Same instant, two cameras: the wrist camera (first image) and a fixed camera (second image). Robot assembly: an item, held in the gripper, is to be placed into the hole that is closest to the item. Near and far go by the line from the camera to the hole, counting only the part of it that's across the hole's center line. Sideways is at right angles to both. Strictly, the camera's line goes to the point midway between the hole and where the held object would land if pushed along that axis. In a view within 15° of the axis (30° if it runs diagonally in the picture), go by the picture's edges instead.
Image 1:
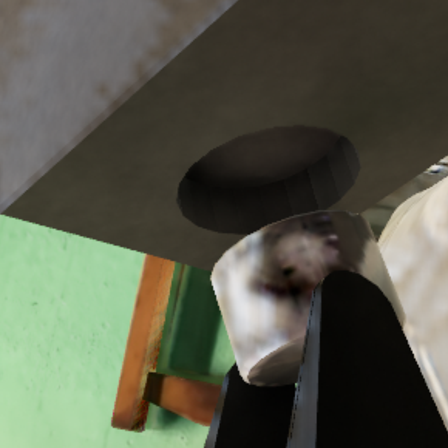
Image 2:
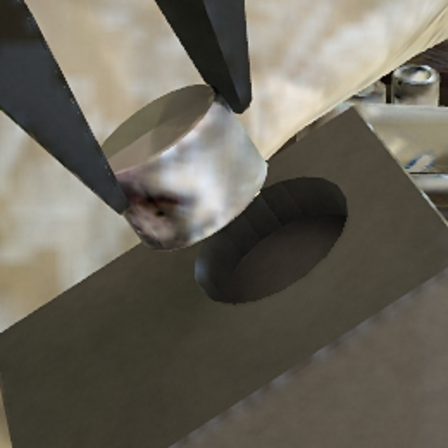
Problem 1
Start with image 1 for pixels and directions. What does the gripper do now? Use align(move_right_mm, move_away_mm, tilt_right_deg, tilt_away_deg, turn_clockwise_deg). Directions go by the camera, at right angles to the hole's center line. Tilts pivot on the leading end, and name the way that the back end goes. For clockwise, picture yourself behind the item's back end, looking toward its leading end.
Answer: align(-0.2, 6.1, -5, -6, 0)
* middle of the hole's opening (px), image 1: x=269, y=184
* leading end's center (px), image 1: x=289, y=249
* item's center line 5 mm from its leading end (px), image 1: x=304, y=291
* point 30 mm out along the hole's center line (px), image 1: x=331, y=420
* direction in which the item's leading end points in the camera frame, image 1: [-0.31, -0.84, 0.45]
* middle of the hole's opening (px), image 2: x=269, y=238
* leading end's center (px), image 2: x=206, y=204
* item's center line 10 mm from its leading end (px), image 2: x=162, y=142
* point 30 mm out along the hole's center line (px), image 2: x=151, y=66
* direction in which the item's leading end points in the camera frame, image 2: [0.48, 0.74, 0.47]
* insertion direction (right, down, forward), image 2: [0.44, 0.68, 0.58]
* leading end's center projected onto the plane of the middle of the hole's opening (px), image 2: x=255, y=272
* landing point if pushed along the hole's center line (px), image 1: x=264, y=156

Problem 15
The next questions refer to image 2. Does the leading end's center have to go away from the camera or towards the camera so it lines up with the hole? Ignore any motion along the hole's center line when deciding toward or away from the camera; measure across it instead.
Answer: away

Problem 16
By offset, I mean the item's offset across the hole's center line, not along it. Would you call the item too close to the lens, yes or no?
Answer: Yes
